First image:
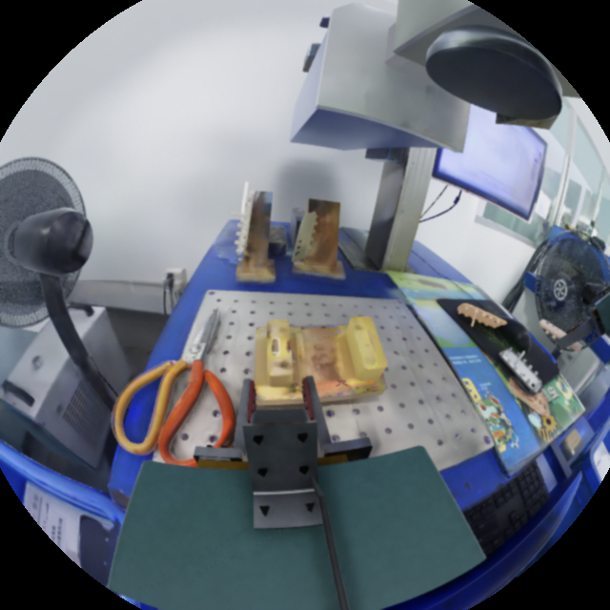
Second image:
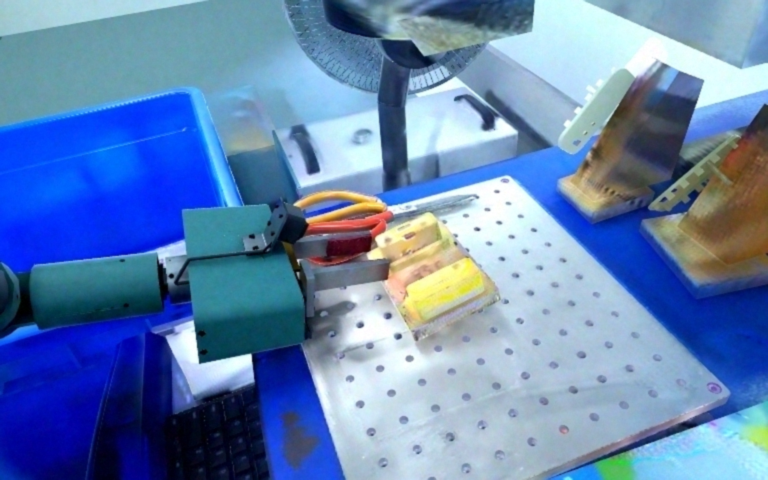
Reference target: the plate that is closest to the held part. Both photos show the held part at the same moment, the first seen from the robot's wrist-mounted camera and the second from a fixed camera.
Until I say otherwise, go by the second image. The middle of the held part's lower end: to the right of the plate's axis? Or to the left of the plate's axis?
left
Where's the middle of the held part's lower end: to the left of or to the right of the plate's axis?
left
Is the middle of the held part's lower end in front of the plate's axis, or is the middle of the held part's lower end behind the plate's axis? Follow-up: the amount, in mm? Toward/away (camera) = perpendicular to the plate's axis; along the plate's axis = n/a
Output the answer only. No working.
10 mm behind
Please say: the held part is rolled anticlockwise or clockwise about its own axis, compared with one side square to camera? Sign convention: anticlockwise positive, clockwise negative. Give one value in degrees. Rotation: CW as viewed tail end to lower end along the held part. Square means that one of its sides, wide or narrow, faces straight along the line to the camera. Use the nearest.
11.4
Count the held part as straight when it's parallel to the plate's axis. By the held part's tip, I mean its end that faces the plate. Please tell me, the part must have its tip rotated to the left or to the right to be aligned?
To the left.
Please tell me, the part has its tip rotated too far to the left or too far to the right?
Too far to the right.
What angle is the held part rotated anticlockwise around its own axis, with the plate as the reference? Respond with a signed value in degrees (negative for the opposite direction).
0.4
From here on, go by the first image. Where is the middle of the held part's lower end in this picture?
(317, 364)
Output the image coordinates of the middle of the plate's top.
(329, 363)
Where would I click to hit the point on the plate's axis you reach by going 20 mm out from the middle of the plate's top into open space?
(333, 349)
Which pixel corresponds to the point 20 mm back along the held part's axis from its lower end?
(319, 352)
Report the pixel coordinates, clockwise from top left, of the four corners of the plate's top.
(206, 289), (401, 299), (495, 445), (146, 489)
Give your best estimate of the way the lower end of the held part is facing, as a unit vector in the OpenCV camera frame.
[-0.07, 0.70, 0.71]
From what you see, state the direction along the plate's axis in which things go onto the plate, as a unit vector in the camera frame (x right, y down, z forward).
[-0.13, 0.83, 0.55]
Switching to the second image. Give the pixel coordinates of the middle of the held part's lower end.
(430, 279)
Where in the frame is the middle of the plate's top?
(459, 303)
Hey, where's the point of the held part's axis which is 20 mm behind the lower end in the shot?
(424, 262)
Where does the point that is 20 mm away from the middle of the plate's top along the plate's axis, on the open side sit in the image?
(459, 286)
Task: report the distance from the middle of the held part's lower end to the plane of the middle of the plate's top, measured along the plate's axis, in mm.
18
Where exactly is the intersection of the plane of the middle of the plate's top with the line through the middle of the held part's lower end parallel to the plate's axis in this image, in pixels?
(430, 294)
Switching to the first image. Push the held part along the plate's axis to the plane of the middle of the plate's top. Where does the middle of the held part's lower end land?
(314, 376)
